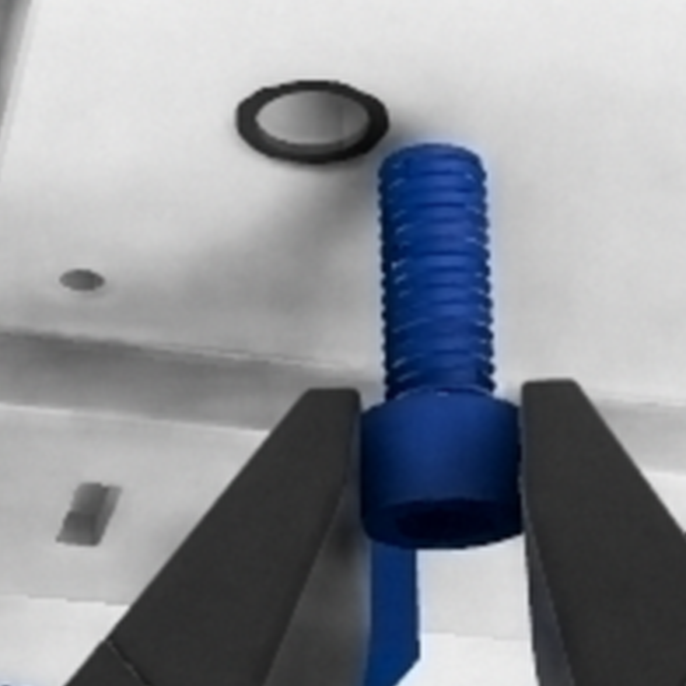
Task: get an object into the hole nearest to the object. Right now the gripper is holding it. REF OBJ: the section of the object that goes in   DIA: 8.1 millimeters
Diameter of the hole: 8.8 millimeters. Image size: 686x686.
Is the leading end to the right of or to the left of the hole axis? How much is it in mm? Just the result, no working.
Right, 9.0 mm
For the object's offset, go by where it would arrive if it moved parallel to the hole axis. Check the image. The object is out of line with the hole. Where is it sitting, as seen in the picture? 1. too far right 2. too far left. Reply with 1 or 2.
1
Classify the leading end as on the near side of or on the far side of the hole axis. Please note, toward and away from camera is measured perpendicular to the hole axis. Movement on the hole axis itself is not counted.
Near side
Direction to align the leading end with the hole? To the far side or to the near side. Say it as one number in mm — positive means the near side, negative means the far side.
-0.8
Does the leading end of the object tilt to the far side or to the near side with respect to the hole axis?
Near side
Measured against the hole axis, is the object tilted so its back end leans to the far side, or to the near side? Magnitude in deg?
Far side, 6 degrees
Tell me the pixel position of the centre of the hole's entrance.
[312, 123]
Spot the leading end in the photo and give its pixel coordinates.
[431, 167]
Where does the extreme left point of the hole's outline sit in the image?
[255, 124]
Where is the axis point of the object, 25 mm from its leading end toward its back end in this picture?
[443, 482]
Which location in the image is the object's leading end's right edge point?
[486, 166]
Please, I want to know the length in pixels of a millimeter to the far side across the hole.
7.1
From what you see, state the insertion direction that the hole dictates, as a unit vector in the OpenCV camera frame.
[0.01, -0.89, 0.45]
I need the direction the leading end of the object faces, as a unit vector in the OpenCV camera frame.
[0.00, -0.93, 0.36]
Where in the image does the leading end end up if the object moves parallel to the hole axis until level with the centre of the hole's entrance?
[430, 114]
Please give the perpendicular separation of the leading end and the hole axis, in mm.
9.1 mm
